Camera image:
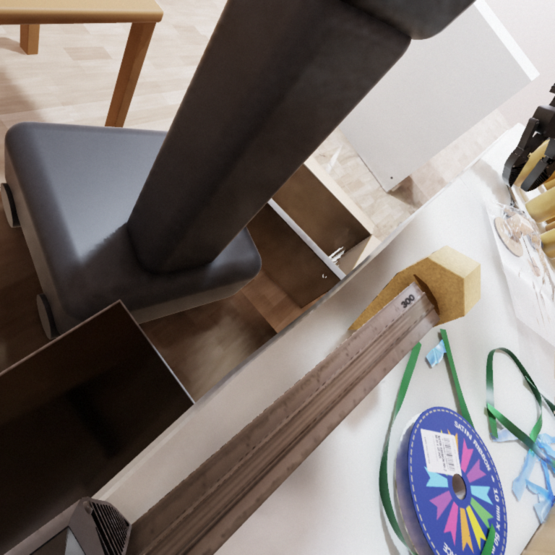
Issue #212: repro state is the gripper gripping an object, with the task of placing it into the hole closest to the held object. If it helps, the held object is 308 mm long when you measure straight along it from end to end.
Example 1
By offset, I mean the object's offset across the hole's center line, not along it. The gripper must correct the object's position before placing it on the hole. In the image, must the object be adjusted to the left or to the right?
To the left
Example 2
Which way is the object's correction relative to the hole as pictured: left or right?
Left
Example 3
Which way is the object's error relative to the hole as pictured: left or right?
Right
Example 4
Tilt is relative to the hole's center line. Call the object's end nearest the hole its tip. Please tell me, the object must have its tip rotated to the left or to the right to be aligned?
To the left.
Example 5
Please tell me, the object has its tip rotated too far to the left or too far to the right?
Too far to the right.
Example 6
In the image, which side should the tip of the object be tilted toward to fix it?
Left
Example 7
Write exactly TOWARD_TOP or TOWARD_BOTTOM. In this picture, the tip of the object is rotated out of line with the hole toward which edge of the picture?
TOWARD_TOP
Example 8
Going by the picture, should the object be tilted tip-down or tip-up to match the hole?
tip-down
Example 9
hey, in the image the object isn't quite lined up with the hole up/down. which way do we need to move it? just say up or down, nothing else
up
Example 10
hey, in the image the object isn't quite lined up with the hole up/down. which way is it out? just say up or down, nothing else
down
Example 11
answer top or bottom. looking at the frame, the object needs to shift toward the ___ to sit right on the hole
top
